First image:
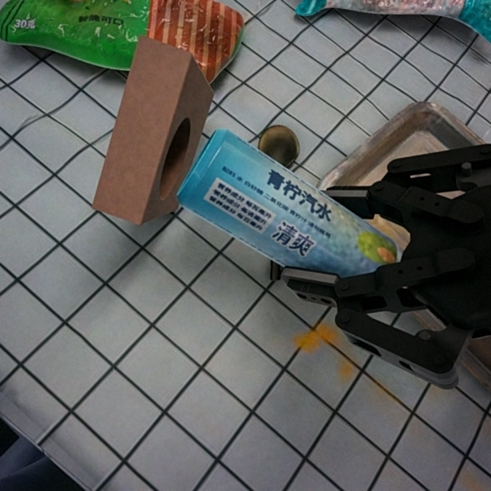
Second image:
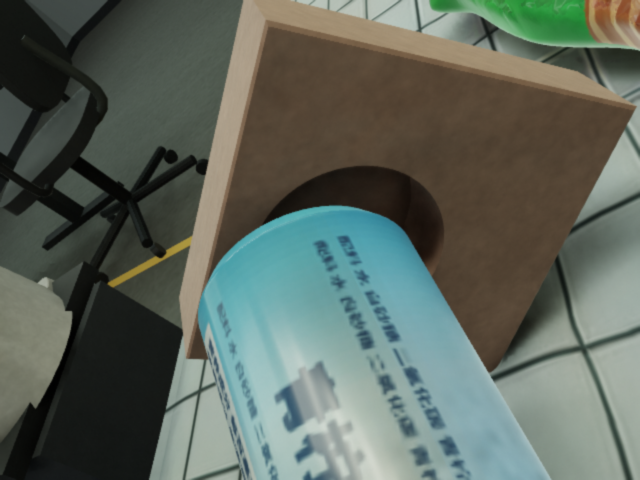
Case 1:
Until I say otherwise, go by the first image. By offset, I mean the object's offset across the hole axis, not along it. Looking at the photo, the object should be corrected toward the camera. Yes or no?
No
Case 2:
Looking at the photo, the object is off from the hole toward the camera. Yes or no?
Yes
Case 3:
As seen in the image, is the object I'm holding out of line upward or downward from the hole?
upward
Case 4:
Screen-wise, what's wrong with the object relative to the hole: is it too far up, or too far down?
It's too far up on the screen.
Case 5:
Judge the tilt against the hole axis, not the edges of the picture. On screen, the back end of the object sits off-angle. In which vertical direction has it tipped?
Down
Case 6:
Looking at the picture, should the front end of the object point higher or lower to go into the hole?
lower
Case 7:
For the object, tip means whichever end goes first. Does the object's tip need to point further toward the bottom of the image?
Yes
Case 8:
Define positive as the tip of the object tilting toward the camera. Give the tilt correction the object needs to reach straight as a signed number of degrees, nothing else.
-11.5
